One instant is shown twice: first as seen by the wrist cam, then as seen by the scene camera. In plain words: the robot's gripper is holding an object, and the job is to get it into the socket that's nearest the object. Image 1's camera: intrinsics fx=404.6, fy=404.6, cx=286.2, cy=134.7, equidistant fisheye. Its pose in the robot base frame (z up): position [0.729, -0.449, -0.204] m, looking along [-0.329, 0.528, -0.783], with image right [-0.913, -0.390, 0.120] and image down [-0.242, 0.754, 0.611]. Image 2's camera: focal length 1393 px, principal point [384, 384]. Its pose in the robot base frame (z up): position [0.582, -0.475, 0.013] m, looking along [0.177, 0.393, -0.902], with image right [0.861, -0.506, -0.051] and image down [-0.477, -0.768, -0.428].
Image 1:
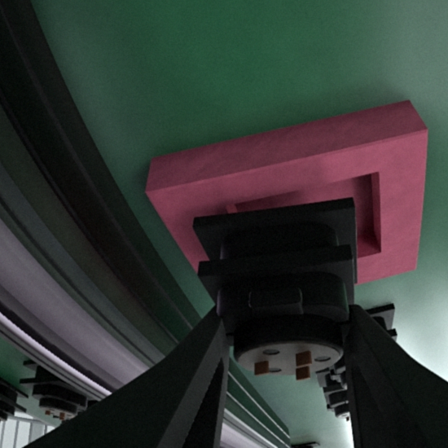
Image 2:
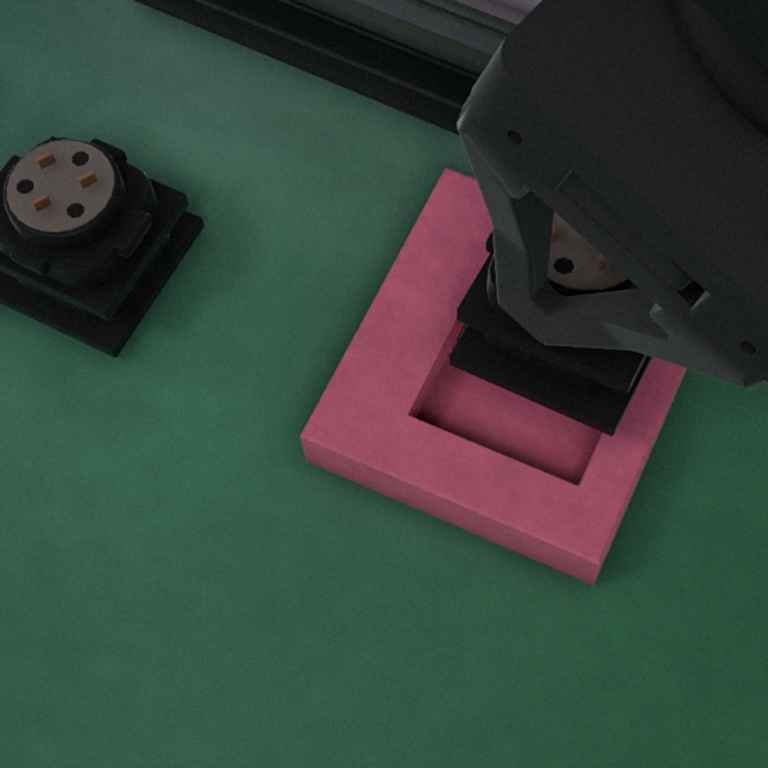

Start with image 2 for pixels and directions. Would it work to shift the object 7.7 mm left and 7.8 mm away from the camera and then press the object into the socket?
No. That move goes the wrong way. Tilt the object's back end 4° towards the camera, pivoting on its leading end. Roll it 2° counterclockwise, as seen from its back end. Shift the object 7.7 mm left and 7.8 mm towards the camera. Then guide it straight in.
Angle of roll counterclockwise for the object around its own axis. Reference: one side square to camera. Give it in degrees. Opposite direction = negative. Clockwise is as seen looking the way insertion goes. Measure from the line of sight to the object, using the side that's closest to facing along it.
-15
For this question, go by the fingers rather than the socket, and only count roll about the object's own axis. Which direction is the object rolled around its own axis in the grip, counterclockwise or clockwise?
Counterclockwise
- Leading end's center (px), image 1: [283, 250]
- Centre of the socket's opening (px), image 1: [312, 233]
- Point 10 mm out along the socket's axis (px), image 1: [317, 257]
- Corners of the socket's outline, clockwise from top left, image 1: [225, 205], [379, 171], [381, 252], [259, 279]
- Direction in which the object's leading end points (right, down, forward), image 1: [-0.05, -0.63, 0.78]
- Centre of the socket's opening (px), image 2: [530, 368]
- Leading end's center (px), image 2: [569, 327]
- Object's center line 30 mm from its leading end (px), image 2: [582, 253]
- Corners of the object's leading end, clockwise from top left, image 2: [529, 225], [687, 290], [612, 437], [447, 364]
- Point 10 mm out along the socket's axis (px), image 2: [532, 349]
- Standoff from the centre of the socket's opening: 8.0 mm
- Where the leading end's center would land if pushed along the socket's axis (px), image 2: [566, 342]
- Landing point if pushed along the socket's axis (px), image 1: [280, 230]
